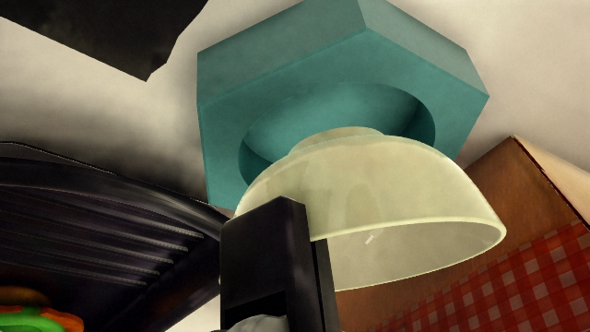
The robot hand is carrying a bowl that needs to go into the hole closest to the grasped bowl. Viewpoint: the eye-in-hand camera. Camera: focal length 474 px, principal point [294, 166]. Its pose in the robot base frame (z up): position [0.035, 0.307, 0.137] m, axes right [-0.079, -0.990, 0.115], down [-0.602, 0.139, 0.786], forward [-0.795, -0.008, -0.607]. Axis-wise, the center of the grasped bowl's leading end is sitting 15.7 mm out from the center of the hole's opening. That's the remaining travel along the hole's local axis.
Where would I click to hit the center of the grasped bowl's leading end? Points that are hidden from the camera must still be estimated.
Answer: [337, 151]
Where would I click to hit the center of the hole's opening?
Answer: [337, 156]
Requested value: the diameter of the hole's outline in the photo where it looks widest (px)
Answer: 200
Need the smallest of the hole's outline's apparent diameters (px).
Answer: 123
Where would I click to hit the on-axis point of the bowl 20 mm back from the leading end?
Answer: [348, 209]
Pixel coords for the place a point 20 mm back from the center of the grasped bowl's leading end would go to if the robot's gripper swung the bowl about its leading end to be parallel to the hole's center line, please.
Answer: [348, 202]
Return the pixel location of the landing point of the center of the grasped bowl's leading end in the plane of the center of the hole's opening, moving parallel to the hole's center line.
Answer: [329, 116]
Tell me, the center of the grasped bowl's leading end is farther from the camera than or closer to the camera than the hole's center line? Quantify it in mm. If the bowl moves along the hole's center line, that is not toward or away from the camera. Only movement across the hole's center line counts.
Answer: 22.8 mm closer
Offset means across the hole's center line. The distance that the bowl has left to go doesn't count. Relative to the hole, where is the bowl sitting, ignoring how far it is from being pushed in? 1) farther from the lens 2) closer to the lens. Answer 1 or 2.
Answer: 2
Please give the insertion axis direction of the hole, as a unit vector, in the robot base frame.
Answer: [0.00, 0.00, -1.00]
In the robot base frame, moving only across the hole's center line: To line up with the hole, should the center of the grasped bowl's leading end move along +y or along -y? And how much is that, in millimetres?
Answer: 2.5 mm -y
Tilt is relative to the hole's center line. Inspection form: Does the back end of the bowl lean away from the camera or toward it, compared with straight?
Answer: The back end leans 14° away from the camera.
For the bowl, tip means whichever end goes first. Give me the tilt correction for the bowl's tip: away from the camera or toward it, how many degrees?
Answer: Away from the camera, 14°
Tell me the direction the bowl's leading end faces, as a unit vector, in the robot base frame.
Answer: [0.23, 0.02, -0.97]
